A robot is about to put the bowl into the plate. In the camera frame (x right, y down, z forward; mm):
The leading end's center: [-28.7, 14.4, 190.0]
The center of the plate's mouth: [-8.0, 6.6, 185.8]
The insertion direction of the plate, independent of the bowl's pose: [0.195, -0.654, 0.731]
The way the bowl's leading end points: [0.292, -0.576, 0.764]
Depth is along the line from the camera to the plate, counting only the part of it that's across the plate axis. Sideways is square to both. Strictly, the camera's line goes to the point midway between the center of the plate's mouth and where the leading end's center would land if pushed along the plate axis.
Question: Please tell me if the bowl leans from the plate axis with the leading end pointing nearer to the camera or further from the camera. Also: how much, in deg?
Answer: further, 3°

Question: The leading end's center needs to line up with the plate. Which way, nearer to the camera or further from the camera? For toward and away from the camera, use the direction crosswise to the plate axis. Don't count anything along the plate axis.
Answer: nearer

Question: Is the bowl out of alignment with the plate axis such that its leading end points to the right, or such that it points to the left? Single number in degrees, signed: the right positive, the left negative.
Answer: 7

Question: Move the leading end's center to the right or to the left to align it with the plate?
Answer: right
